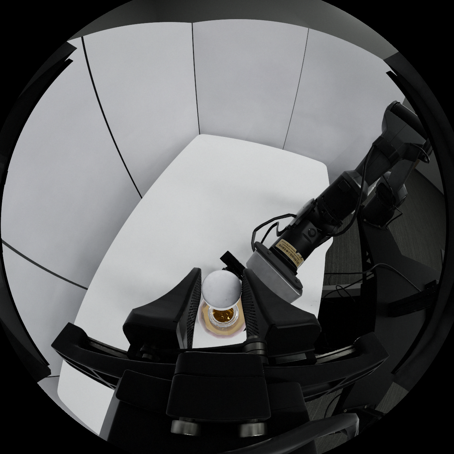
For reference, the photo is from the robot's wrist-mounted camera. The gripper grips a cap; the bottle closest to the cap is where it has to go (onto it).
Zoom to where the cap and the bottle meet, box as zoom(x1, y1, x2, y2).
zoom(180, 260, 280, 360)
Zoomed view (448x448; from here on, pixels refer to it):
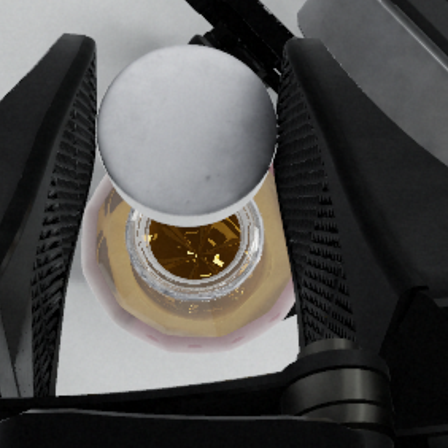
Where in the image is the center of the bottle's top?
(192, 232)
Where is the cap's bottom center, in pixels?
(187, 144)
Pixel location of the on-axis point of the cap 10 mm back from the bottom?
(186, 129)
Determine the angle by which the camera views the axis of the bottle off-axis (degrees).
3 degrees
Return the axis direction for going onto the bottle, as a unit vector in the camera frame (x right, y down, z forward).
[-0.01, 0.53, 0.85]
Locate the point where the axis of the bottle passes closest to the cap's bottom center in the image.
(191, 226)
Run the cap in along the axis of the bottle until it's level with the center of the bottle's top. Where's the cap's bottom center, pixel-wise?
(189, 161)
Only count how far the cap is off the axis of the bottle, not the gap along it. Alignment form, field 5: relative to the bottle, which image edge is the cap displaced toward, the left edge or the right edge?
Left edge
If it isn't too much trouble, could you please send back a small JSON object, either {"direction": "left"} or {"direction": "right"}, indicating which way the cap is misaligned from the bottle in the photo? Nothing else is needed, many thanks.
{"direction": "left"}
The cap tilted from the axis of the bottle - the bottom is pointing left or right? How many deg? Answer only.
left, 1 degree
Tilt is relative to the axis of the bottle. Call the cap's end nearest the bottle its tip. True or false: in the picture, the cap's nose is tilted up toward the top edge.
False
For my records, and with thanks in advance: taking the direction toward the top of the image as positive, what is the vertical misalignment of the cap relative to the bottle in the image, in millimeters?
+14.8 mm
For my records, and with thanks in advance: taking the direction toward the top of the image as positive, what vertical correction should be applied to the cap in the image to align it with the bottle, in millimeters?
-14.8 mm
